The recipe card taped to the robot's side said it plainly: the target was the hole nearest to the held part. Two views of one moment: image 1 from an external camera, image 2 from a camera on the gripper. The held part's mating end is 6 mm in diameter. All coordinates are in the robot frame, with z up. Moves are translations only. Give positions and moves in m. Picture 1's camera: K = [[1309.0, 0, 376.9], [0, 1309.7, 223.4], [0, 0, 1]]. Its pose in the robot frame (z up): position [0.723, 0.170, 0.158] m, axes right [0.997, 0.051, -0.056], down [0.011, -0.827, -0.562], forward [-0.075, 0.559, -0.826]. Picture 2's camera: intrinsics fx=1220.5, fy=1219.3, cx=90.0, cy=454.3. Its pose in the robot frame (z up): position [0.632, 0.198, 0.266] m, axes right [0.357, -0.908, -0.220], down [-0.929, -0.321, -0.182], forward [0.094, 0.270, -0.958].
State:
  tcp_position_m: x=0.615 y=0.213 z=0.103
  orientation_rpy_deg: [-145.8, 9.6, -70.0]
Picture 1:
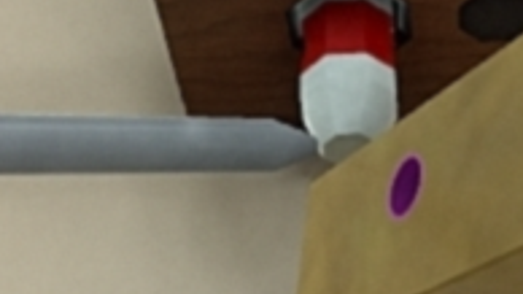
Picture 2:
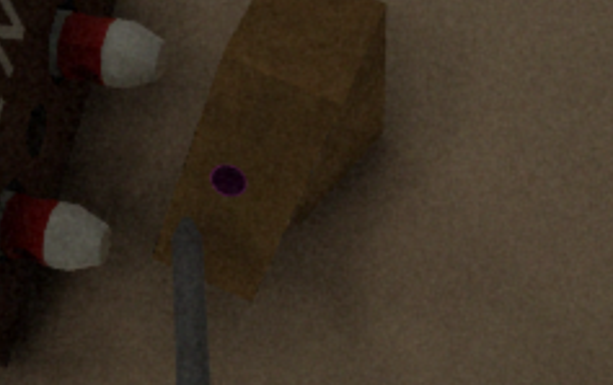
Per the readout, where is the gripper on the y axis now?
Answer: 0.213 m
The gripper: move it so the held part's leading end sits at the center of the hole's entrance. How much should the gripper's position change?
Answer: x=0.010 y=-0.005 z=-0.001
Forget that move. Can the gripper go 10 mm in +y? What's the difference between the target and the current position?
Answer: x=0.000 y=0.010 z=0.000
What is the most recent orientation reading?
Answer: [-145.8, 9.6, -70.0]
